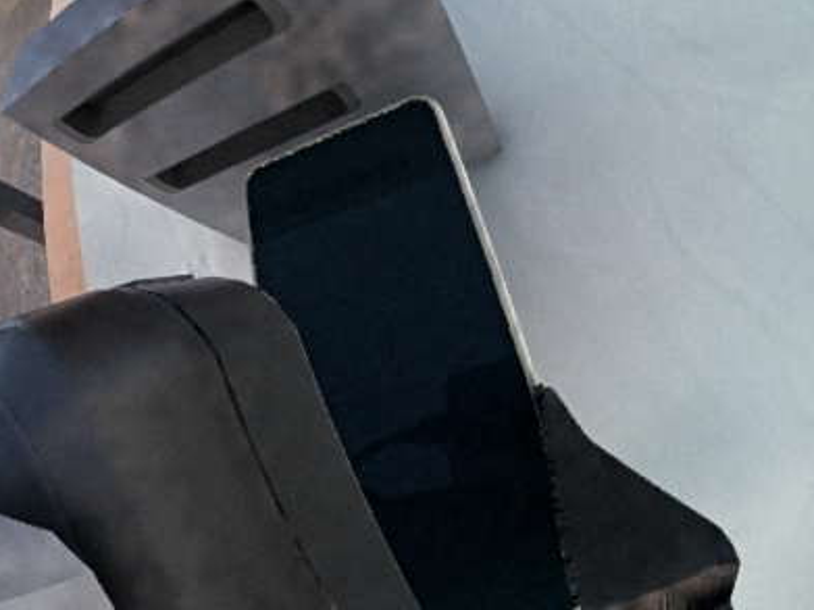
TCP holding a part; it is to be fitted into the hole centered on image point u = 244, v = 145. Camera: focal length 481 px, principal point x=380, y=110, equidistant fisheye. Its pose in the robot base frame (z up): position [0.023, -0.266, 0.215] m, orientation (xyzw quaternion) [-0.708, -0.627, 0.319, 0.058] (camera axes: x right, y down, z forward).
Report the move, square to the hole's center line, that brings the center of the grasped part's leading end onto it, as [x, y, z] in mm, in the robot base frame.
[8.1, -32.8, 8.2]

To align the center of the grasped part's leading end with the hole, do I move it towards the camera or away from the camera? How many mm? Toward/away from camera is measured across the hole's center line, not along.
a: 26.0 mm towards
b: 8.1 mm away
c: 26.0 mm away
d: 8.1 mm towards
b

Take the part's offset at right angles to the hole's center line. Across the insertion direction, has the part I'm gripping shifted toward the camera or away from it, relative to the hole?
It has shifted toward the camera.

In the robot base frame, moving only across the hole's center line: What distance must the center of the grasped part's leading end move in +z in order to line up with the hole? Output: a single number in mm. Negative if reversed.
8.2

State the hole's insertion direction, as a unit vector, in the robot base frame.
[-0.97, -0.24, 0.00]

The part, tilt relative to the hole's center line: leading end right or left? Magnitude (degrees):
0°
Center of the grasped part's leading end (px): x=335, y=136
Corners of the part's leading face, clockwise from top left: x=247, y=166, x=420, y=90, x=428, y=104, x=262, y=176
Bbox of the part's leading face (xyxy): [247, 90, 428, 176]
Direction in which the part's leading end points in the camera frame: [-0.22, -0.78, 0.59]
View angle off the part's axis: 56°

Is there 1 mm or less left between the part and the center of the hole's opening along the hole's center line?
No
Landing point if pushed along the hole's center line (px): x=331, y=120
